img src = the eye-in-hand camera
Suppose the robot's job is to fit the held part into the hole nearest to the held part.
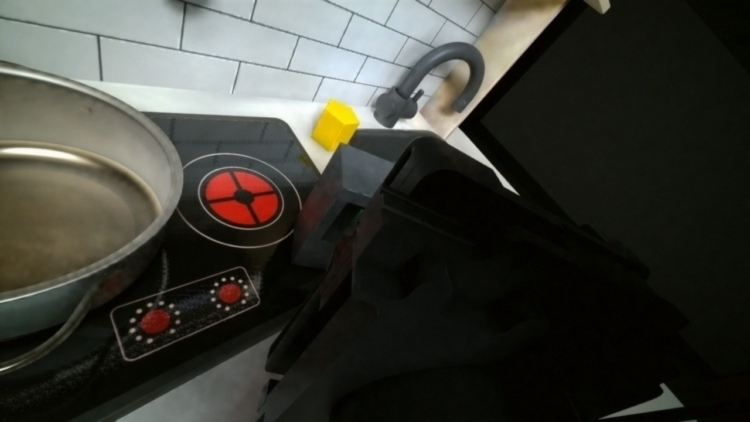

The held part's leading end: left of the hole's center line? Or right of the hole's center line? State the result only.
Right

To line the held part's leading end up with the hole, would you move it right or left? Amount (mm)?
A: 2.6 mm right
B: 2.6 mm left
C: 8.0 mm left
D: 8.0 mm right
C

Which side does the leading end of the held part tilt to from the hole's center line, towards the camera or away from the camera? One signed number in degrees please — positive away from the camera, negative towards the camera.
1

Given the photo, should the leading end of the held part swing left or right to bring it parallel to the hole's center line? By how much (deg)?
Left, 11°

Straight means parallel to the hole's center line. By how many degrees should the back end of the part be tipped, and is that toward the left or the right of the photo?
11°, toward the right.

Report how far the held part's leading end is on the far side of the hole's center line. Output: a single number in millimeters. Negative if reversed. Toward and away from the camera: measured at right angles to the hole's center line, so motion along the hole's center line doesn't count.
-0.9

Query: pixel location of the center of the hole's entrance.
[353, 227]

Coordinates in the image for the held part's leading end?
[366, 233]

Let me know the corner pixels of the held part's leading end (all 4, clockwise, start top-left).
[360, 208], [401, 225], [371, 254], [335, 241]

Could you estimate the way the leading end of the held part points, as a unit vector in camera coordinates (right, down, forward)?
[0.09, -0.76, 0.65]

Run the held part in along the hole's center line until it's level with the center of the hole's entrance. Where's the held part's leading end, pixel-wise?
[365, 225]

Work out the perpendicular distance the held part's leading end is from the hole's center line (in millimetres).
8.1 mm
